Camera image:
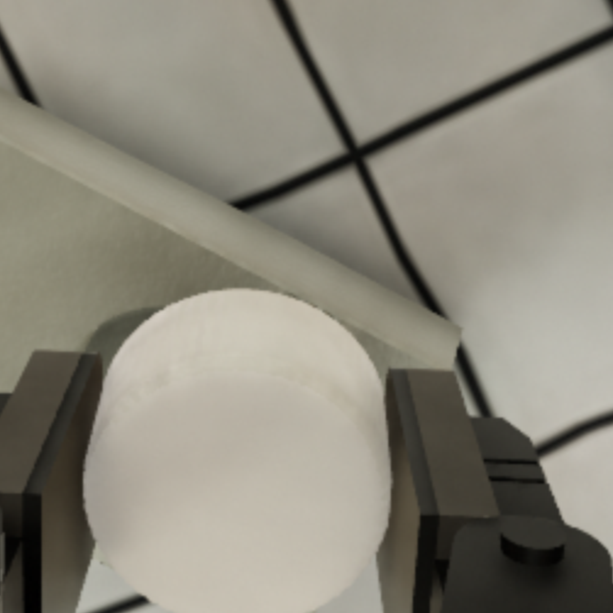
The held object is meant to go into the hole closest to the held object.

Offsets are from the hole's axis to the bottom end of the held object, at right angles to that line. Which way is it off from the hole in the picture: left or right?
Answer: Right
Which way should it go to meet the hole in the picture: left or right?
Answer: Left
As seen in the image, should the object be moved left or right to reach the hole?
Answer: Left
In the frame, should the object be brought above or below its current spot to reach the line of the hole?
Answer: Below
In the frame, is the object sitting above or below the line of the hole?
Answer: Above
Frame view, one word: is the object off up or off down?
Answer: up
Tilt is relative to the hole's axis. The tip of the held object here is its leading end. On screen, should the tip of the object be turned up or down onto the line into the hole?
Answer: down
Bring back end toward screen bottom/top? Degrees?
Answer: Toward screen top, 6°
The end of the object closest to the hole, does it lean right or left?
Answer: It leans left.
